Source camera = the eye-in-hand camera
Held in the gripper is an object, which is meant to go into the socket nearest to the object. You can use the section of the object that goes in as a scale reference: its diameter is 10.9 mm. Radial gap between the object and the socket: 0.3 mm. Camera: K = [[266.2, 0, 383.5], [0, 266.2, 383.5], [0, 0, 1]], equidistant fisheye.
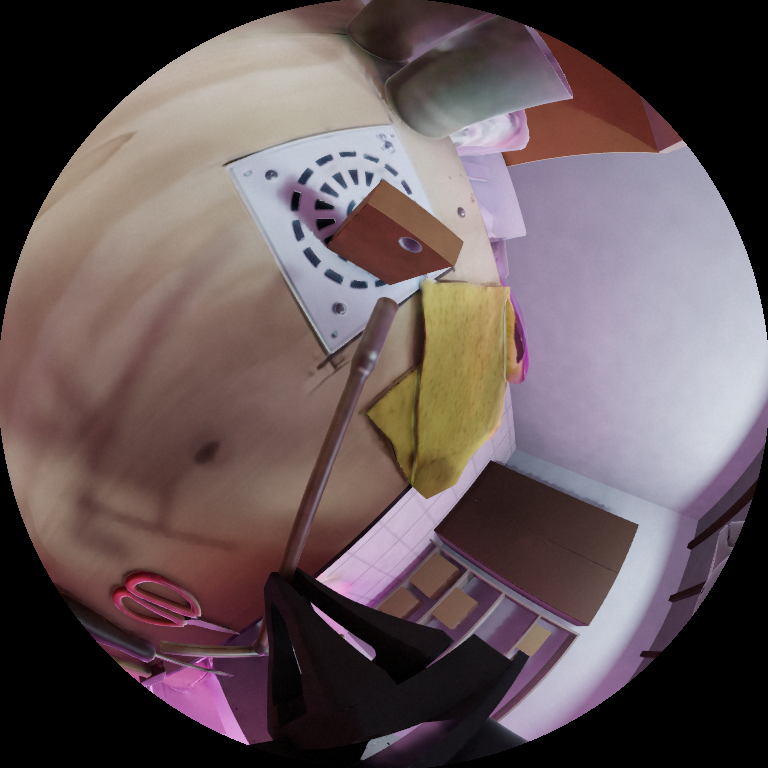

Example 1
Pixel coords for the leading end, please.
x=388, y=302
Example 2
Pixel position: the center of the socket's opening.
x=410, y=244
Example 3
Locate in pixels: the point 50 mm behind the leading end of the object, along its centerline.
x=348, y=399
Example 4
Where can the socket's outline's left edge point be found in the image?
x=399, y=240
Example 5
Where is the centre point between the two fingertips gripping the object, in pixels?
x=280, y=577
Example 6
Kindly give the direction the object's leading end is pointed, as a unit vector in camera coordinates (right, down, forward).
[0.35, -0.92, 0.19]
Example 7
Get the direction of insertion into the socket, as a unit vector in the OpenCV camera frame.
[0.39, -0.92, 0.03]
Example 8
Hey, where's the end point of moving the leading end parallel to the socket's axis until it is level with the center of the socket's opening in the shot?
x=414, y=247
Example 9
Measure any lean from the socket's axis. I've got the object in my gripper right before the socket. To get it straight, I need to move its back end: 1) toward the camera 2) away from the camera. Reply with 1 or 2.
2
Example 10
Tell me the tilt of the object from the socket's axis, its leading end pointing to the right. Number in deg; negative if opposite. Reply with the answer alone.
-1
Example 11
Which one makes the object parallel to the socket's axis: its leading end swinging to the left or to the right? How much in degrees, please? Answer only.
right, 1°
